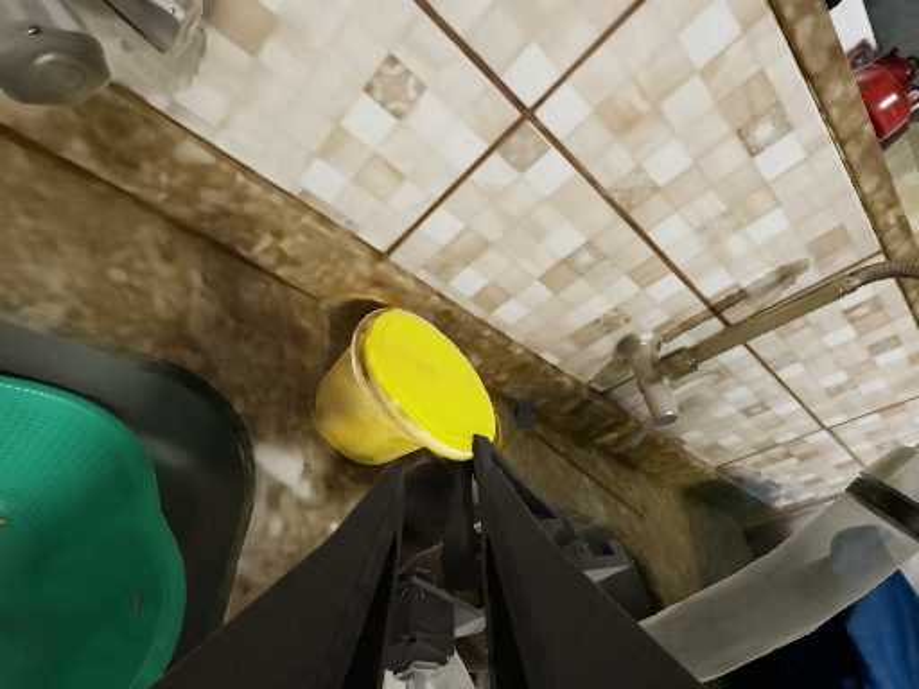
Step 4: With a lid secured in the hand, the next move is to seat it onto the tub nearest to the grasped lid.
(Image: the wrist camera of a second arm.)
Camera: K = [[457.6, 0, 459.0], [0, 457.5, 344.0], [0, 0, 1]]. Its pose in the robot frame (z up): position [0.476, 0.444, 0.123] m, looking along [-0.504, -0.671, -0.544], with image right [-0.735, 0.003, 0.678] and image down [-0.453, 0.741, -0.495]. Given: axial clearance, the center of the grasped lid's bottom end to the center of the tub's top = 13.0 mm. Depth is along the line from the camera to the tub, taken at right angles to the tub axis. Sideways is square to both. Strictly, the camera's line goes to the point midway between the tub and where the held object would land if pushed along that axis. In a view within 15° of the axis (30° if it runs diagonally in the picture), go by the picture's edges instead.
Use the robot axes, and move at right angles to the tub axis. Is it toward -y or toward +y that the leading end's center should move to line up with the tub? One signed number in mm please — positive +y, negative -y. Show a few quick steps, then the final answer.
Move toward the bottom of the picture ≈ -11.2 mm, along [-0.79, 0.62, 0.00]
Move away from the viewer ≈ 15.2 mm, along [-0.62, -0.79, 0.00]
y: -11.2 × 0.62 + 15.2 × -0.79 = -19.0 mm
Answer: -19.0
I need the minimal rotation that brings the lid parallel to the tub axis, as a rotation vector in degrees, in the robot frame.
[-10, 3, 0]
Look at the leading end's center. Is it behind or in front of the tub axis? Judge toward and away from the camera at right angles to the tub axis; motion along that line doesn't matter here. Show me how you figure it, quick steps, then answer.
Leading end at (429, 384), tub at (420, 372)
Gap along the axis ≈ 13.0 mm
Pushed straight on, it lands at (418, 392)
Its miss has a component of 13.5 px toward the viewer
Scale that way ≈ 0.89 px/mm
Offset = 13.5 / 0.89 = 15.2 mm
Answer: in front
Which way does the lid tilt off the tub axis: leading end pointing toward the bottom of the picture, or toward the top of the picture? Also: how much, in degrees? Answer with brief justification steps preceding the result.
Leading end at (429, 384)
10 mm back along its center line: (439, 376)
If it were straight, that would be at (439, 377)
The difference has a component of 0.9 px toward the top of the picture
At about 1.45 px/mm, that's 0.9 / 1.45 = 0.6 mm
Its rear end leans asin(0.6 / 10) = 3° that way, so its leading end points toward the bottom of the picture
Answer: down, 3°
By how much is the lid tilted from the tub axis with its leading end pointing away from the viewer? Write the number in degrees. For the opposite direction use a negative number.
-10
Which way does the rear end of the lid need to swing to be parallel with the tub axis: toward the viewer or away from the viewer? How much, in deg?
toward, 10°
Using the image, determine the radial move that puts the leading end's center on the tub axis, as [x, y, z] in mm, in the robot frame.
[-0.5, -18.9, 0.0]
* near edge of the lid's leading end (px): (390, 413)
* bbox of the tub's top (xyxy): [353, 307, 474, 445]
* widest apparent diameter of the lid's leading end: 170 px
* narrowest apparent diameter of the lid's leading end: 84 px
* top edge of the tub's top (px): (375, 309)
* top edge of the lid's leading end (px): (377, 318)
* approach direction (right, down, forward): [-0.68, 0.49, 0.54]
